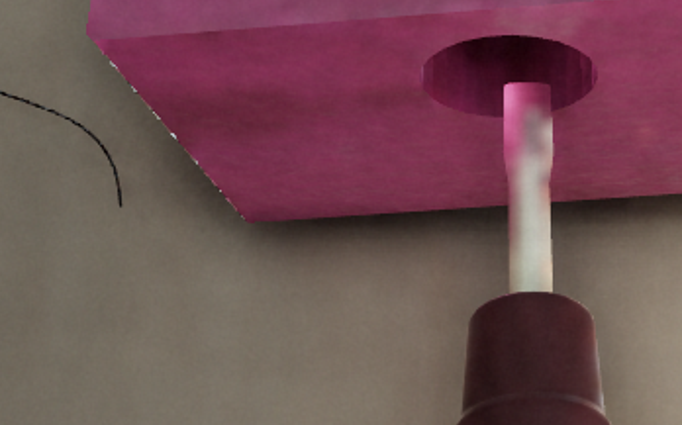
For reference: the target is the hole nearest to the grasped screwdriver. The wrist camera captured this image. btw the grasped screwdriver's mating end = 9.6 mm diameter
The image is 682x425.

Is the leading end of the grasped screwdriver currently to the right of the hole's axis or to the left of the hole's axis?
Right

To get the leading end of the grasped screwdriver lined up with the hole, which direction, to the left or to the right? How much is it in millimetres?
1.5 mm left

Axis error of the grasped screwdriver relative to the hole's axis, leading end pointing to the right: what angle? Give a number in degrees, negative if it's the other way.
0

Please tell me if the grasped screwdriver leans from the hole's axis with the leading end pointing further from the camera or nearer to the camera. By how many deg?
12° further

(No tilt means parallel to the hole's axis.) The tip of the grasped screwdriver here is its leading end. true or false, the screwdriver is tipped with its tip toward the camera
false
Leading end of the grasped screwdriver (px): (527, 85)
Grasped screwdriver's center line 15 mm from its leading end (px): (529, 238)
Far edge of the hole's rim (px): (509, 117)
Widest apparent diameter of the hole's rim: 179 px
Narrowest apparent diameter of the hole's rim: 82 px
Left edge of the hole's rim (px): (419, 80)
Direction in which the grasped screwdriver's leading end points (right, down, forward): [-0.03, -0.75, 0.66]
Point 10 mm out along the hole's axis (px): (510, 189)
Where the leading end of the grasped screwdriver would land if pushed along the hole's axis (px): (527, 79)
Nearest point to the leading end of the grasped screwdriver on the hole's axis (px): (508, 84)
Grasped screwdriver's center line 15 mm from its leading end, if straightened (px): (530, 256)
